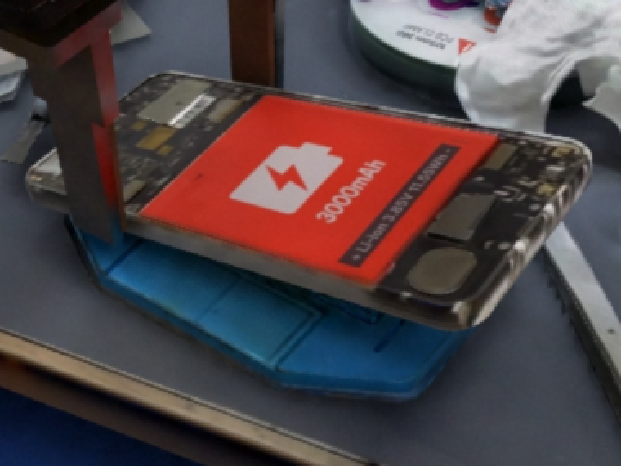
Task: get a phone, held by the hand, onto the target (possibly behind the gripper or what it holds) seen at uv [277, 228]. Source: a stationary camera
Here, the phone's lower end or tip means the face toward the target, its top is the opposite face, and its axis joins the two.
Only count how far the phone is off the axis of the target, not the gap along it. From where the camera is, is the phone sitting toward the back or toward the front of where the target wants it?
front
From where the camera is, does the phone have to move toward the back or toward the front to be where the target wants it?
back
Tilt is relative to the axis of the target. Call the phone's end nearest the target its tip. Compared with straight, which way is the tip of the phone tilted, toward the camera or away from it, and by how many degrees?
Toward the camera, 6°
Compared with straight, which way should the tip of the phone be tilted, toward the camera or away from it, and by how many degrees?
Away from the camera, 6°
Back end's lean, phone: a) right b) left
b
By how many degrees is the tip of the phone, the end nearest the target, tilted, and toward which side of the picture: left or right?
10° to the right
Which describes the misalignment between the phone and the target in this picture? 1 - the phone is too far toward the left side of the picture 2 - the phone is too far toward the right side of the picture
2
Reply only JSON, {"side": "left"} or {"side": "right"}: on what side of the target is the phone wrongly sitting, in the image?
{"side": "right"}
